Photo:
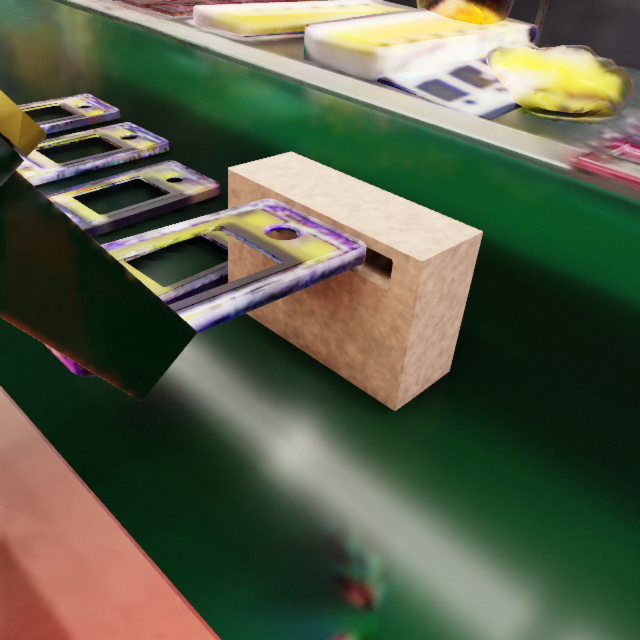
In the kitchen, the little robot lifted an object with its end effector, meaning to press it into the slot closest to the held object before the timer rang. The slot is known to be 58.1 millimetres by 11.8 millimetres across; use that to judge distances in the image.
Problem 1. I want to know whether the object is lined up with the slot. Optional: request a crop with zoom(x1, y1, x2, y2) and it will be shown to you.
zoom(90, 50, 440, 400)
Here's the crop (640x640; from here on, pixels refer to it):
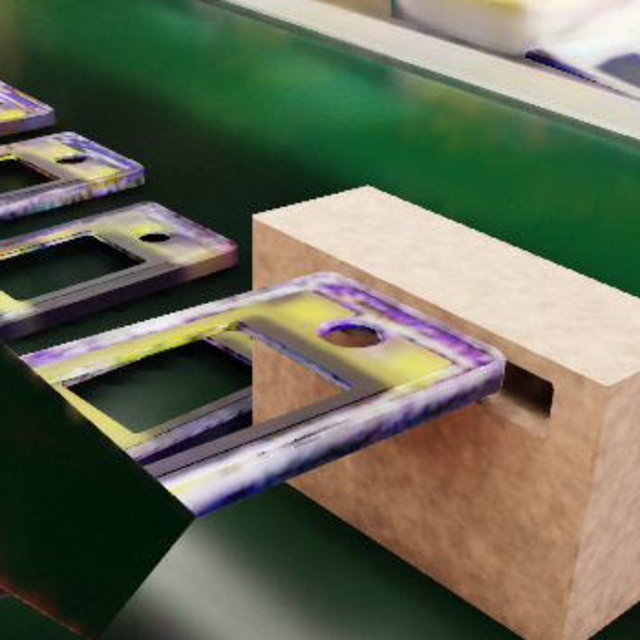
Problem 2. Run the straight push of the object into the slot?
No. Shift the object 7.2 mm down in the image. Then push it straight in.
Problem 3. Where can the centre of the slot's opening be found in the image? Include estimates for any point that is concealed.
[437, 354]
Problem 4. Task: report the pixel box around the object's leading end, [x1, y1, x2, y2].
[334, 269, 511, 385]
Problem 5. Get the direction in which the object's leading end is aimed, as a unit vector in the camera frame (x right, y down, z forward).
[0.72, -0.33, 0.61]
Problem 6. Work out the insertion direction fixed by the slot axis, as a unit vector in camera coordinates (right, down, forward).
[0.70, -0.35, 0.63]
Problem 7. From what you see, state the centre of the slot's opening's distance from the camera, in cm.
23.4 cm
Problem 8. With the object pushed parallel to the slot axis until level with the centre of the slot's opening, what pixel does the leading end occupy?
[422, 321]
